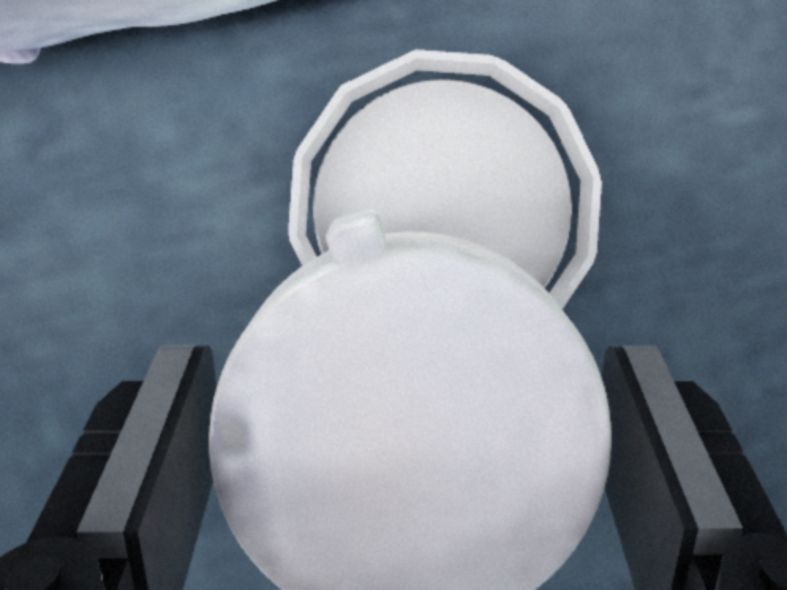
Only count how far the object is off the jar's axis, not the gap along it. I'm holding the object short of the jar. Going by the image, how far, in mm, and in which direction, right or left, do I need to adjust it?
5.3 mm, right
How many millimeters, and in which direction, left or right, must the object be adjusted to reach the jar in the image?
5.3 mm, right
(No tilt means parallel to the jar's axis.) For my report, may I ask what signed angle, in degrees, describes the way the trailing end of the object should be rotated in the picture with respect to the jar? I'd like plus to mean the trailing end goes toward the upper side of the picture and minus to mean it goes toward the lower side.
+8.5°
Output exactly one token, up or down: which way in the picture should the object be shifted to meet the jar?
up
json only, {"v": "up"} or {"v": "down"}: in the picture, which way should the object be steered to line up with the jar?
{"v": "up"}
